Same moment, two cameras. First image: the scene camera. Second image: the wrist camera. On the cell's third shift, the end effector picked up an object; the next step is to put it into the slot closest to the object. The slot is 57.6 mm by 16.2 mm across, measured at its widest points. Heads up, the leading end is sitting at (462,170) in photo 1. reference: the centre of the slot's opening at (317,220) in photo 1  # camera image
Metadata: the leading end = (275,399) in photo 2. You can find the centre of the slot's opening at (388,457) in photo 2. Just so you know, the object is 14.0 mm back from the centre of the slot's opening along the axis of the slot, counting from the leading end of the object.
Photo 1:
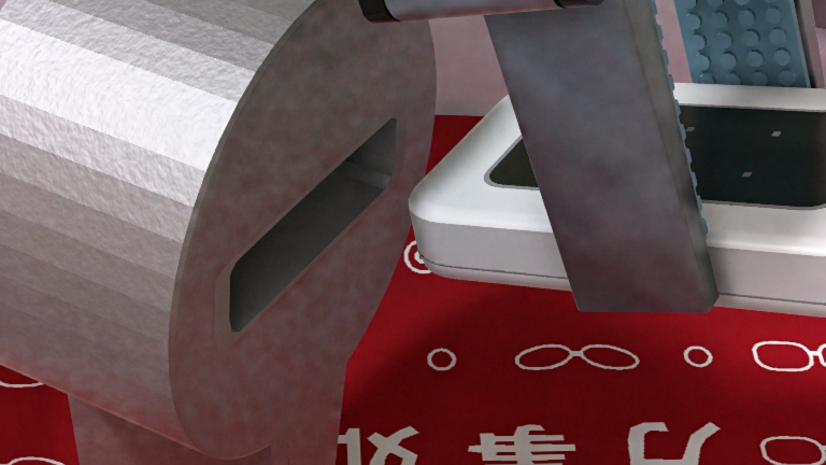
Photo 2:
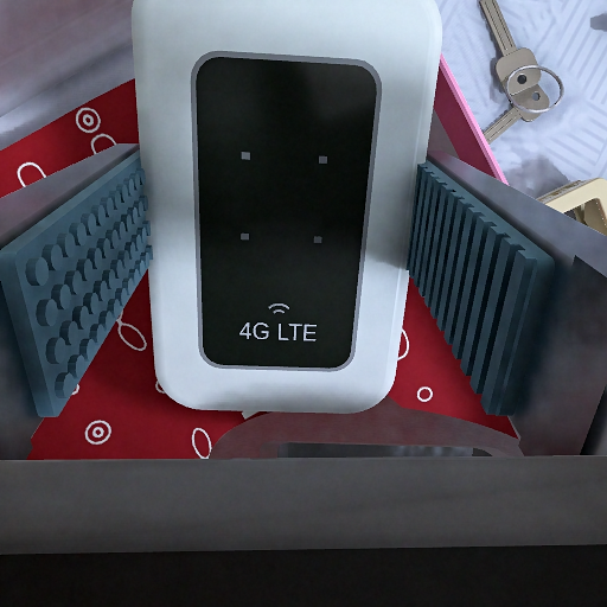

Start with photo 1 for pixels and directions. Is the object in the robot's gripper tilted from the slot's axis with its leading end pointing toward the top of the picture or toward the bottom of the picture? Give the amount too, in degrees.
13° down

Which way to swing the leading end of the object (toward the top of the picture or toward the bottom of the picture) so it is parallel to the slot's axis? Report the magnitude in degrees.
13° up

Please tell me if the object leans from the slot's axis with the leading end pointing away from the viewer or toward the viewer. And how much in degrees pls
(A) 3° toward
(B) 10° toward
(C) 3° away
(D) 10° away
D

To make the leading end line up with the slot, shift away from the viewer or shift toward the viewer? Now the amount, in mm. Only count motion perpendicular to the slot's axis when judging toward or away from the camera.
23.9 mm toward
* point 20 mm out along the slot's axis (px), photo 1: (415,257)
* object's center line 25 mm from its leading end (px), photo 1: (582,178)
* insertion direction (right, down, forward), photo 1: [-0.88, -0.32, 0.36]
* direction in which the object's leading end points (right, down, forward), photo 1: [-0.86, -0.08, 0.50]
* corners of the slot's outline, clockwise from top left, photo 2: (276,442), (484,448), (511,473), (277,468)
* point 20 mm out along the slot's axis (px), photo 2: (393,381)
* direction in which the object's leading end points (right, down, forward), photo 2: [-0.05, 0.93, 0.38]
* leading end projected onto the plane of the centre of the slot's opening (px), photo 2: (273,453)
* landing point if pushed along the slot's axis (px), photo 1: (397,147)

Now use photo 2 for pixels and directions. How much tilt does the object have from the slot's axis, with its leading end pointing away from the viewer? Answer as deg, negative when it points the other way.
16

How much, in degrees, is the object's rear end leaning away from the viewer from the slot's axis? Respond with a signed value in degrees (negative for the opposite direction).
-16
